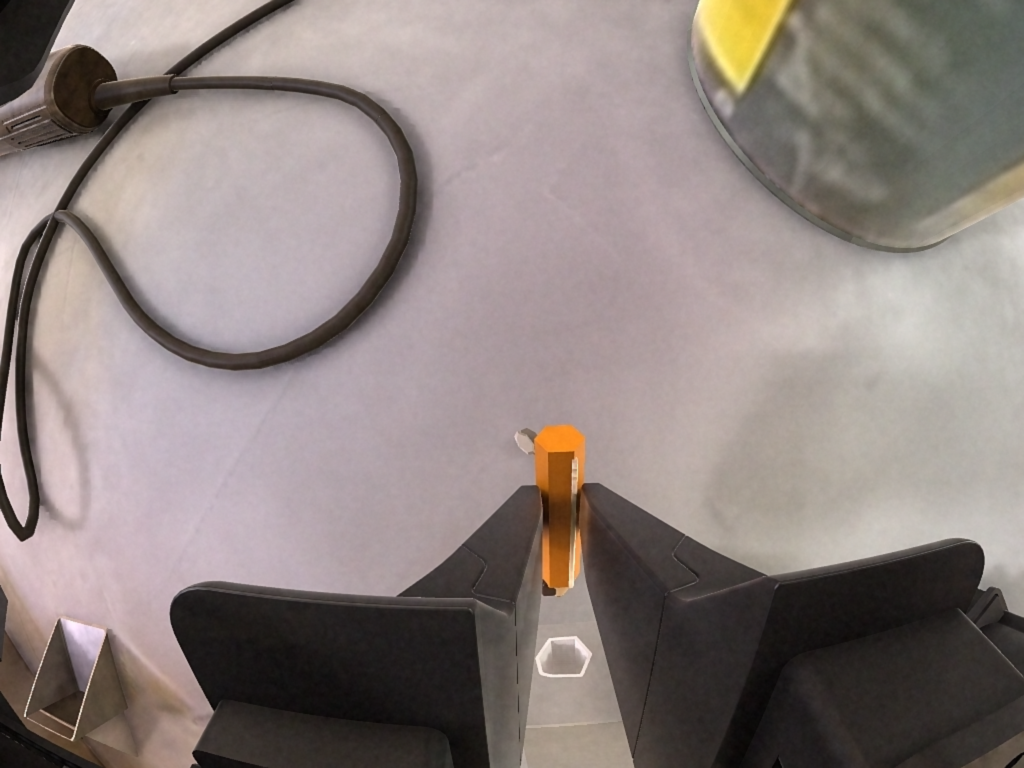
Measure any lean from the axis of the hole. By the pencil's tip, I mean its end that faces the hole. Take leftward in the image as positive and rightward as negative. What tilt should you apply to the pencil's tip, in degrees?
-3°
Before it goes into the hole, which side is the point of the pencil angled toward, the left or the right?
It's angled toward the left.
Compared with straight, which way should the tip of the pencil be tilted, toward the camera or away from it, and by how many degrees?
Toward the camera, 7°
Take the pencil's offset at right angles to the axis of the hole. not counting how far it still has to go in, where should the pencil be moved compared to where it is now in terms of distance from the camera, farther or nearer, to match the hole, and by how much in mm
nearer, 8.7 mm
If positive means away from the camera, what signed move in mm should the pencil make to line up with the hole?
-8.7 mm
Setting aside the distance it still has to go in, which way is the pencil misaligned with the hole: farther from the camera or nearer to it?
Farther
